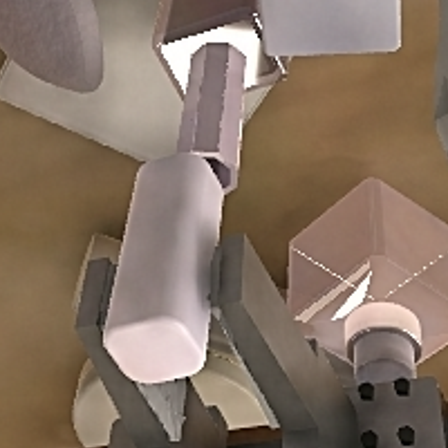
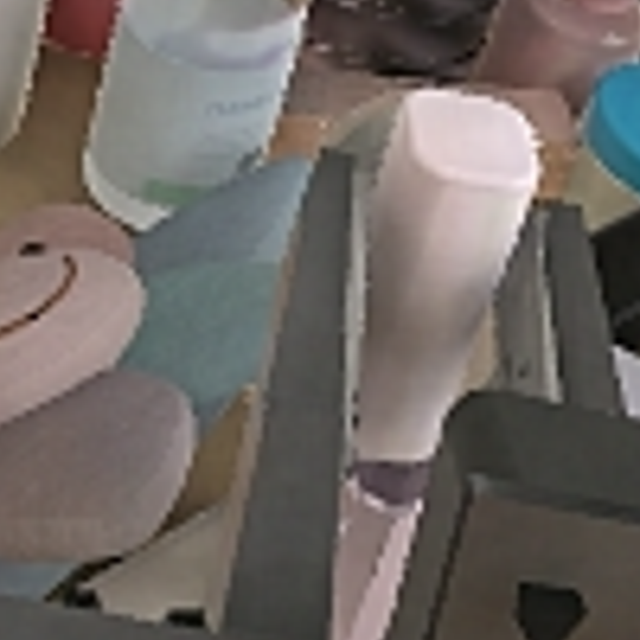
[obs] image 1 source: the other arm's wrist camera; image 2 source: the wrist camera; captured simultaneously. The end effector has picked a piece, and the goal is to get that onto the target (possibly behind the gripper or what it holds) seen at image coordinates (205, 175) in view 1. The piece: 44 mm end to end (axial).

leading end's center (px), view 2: x=373, y=408
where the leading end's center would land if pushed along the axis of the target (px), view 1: x=182, y=167
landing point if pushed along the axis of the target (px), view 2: x=362, y=437
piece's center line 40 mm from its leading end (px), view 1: x=155, y=337
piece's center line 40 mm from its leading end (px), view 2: x=463, y=155
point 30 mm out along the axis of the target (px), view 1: x=192, y=284
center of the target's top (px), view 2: x=391, y=467
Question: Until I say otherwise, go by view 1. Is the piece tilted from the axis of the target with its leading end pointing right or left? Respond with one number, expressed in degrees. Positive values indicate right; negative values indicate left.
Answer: 0
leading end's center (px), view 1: x=180, y=183
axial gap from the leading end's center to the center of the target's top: 0.52 cm
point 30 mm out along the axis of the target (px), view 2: x=459, y=287
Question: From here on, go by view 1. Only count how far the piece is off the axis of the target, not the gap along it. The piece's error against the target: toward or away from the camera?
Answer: Toward
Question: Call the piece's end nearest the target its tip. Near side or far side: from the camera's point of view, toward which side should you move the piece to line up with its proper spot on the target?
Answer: Far side
